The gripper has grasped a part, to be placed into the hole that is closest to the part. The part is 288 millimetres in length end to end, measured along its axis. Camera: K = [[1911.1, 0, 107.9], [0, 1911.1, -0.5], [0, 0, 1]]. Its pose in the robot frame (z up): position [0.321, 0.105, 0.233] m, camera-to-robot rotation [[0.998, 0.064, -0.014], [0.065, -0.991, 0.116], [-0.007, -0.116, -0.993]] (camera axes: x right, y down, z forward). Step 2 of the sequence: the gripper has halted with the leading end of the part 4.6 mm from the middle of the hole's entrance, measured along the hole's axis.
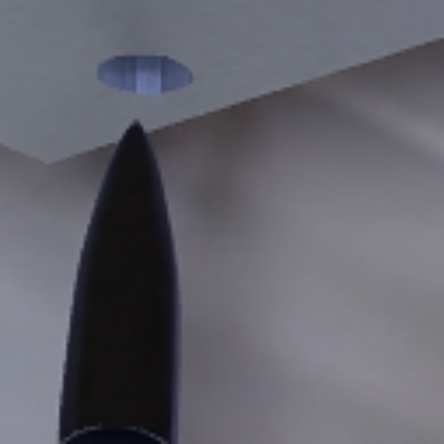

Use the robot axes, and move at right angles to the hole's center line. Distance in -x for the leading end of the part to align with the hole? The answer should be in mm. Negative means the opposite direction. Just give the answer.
-0.4
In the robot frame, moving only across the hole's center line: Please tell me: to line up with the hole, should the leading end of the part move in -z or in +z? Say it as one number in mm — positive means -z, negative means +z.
0.2
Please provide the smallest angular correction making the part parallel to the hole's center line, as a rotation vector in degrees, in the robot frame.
[23, 0, 1]
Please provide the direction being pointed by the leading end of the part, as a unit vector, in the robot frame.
[0.00, 0.74, -0.68]
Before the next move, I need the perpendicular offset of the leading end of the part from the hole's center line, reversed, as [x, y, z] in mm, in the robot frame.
[0.4, -0.1, -0.2]
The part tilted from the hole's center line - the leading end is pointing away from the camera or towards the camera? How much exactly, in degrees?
23° away
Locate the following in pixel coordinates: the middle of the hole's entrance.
(143, 74)
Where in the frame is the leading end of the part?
(136, 122)
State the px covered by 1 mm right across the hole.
11.5
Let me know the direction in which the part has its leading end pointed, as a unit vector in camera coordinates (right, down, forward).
[0.05, -0.65, 0.76]
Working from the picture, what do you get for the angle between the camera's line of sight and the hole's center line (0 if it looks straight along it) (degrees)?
66
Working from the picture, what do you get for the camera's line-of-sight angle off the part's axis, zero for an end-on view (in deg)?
44
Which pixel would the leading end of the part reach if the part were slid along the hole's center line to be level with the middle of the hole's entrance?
(139, 73)
